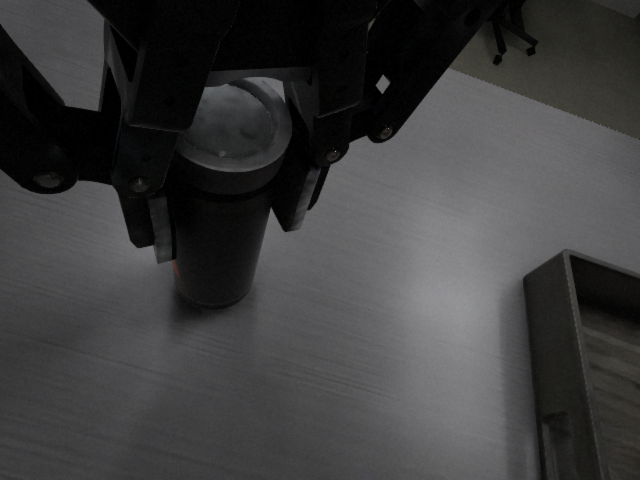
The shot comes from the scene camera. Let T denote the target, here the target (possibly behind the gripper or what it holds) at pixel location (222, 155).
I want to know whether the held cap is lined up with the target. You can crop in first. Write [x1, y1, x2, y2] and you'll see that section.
[100, 20, 330, 250]
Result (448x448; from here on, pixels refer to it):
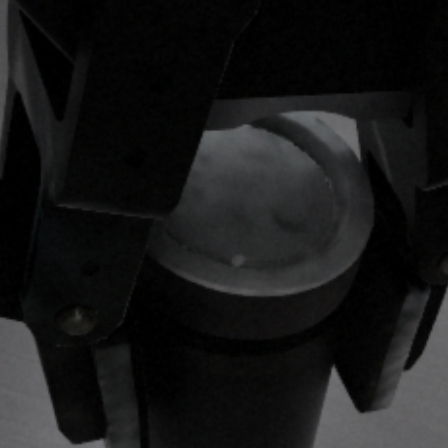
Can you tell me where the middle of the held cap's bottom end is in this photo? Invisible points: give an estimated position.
(240, 236)
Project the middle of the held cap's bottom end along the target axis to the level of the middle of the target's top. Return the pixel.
(238, 263)
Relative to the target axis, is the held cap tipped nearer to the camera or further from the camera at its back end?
nearer
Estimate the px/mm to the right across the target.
5.9
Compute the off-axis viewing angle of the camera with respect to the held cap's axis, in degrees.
39°
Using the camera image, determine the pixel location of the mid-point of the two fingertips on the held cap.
(245, 405)
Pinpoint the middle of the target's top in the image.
(237, 264)
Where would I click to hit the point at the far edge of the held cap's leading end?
(246, 147)
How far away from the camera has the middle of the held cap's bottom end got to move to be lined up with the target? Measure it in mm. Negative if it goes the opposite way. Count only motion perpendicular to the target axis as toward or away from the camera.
-0.3
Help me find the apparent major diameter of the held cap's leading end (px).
250 px
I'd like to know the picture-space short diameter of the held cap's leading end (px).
190 px
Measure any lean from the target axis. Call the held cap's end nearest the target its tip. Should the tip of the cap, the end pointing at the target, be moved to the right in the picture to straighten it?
Yes
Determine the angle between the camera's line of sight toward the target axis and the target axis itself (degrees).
43°
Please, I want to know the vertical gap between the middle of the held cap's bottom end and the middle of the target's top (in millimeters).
6.4 mm
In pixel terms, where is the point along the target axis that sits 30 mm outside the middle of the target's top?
(247, 118)
